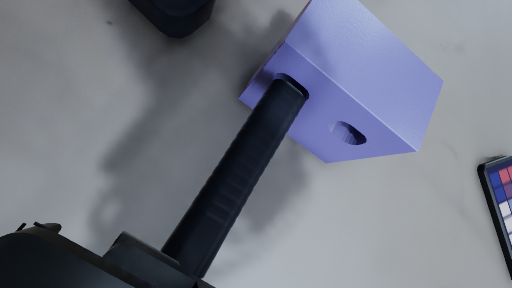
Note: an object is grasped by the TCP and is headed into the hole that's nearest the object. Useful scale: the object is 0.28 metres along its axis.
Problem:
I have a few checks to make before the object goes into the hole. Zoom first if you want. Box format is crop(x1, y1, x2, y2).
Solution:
crop(160, 0, 350, 190)
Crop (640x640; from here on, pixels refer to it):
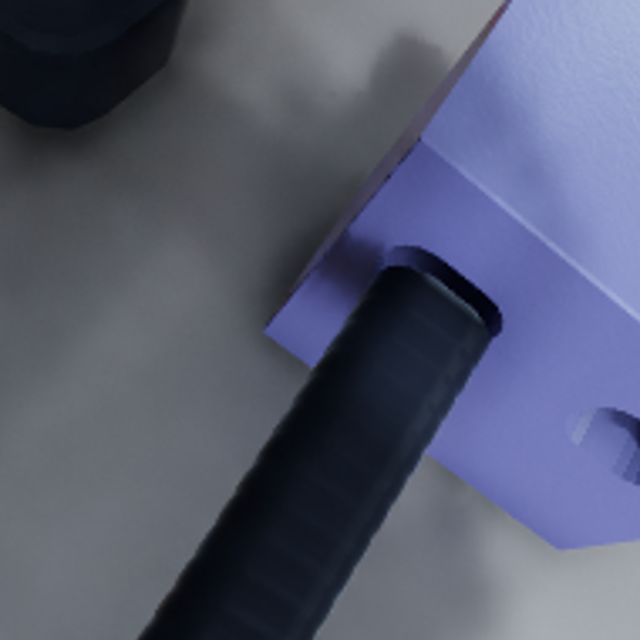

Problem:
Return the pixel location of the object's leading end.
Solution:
(432, 308)

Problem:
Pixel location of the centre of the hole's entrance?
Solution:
(437, 298)

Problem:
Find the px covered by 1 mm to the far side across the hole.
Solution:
2.6

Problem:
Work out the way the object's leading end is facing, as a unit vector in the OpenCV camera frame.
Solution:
[0.50, -0.80, 0.33]

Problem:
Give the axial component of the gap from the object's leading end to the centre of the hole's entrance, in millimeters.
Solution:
0.6 mm

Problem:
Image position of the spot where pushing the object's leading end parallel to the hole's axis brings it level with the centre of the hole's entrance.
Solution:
(433, 306)

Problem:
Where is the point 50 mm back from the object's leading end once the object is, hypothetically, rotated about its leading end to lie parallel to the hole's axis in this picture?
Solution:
(317, 494)

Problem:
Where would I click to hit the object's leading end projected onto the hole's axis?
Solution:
(436, 300)

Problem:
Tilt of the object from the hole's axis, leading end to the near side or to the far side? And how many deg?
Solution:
Far side, 1°

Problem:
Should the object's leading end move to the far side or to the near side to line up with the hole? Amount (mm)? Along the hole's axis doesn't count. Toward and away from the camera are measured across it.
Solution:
Near side, 3.5 mm

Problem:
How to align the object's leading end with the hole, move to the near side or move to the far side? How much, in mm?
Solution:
Near side, 3.5 mm

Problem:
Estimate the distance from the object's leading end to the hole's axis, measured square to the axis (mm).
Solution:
3.5 mm
